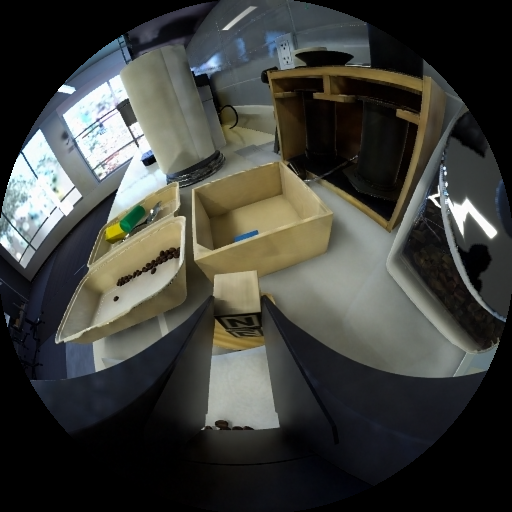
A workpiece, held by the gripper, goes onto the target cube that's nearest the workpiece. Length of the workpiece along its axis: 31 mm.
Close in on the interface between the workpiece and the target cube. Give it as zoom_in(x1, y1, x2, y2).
zoom_in(200, 250, 300, 350)
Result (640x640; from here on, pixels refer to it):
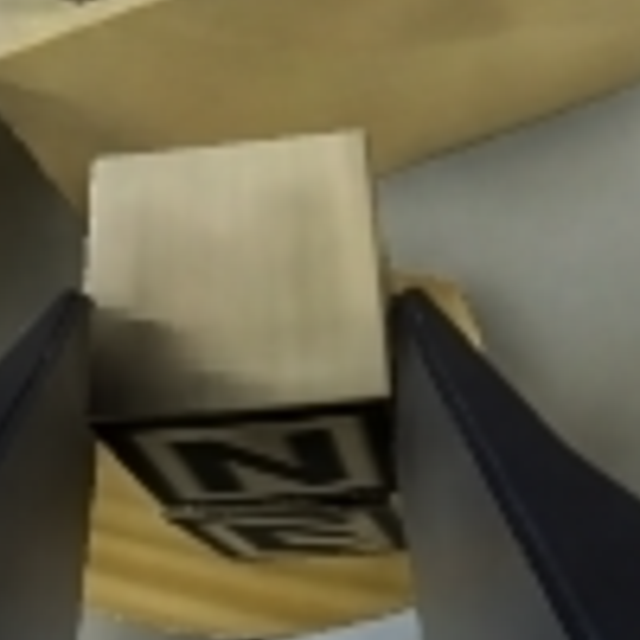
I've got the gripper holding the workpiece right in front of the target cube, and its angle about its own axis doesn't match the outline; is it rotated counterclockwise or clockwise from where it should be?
It's rotated 3° counterclockwise from where it should be.
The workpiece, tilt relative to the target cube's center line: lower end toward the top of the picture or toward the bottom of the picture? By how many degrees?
down, 4°
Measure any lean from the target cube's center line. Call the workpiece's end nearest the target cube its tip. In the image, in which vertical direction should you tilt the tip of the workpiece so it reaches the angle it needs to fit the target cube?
Up
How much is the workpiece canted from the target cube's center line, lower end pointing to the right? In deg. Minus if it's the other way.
-5
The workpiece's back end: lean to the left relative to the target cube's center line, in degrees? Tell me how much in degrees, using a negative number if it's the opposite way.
-5
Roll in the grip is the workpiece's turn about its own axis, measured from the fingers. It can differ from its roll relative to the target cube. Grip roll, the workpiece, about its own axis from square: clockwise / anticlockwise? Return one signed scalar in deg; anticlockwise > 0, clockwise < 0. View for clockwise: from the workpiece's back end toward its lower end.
1
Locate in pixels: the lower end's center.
(281, 386)
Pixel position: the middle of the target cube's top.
(269, 399)
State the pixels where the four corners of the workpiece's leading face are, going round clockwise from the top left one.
(163, 289), (391, 266), (415, 492), (163, 513)
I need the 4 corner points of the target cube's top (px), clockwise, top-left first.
(162, 302), (381, 281), (392, 504), (154, 517)
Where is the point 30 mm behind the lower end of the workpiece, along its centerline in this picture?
(233, 271)
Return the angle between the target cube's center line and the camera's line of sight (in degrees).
23°
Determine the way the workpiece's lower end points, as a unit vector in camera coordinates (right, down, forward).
[0.09, 0.63, 0.77]
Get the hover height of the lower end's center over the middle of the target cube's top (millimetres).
5 mm
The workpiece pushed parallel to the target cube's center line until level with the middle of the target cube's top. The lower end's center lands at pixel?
(291, 400)
